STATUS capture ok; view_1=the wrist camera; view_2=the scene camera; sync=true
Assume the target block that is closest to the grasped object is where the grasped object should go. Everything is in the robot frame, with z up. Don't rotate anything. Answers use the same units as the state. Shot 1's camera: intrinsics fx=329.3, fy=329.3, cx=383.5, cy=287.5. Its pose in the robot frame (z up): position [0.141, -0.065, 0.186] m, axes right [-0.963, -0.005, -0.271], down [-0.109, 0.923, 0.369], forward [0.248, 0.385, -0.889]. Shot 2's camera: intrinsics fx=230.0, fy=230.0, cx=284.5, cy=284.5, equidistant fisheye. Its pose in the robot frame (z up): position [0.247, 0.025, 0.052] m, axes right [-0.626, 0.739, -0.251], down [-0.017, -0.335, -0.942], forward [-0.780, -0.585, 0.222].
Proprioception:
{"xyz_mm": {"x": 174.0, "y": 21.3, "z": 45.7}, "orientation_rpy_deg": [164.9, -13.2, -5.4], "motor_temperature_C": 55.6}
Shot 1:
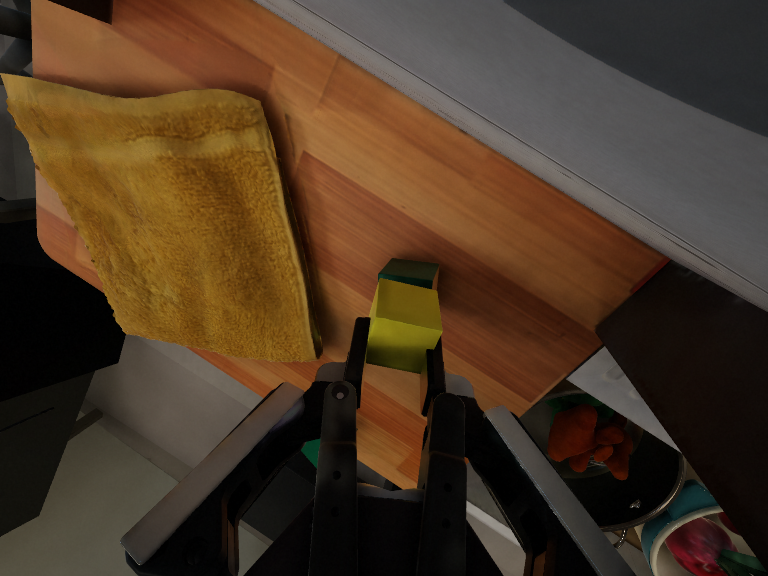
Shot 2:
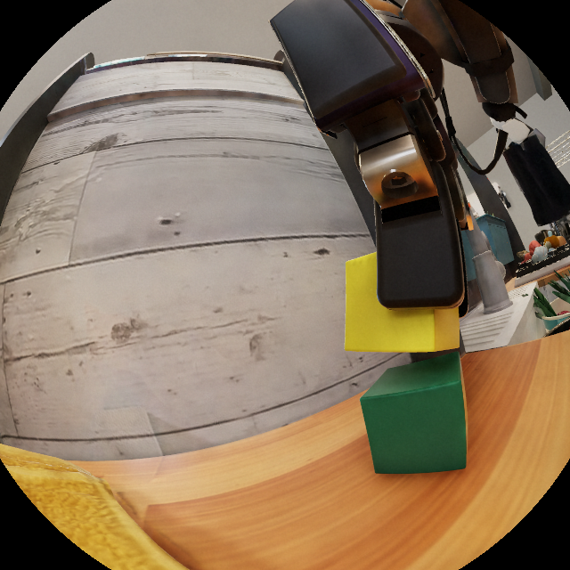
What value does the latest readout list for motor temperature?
55.6 C
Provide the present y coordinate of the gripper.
21.3 mm
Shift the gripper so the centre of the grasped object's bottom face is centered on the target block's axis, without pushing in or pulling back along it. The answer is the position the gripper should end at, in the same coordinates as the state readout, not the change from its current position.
{"x": 174.7, "y": 22.8, "z": 45.7}
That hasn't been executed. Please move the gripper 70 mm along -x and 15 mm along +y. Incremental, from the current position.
{"x": -70.0, "y": 15.0, "z": 0.0}
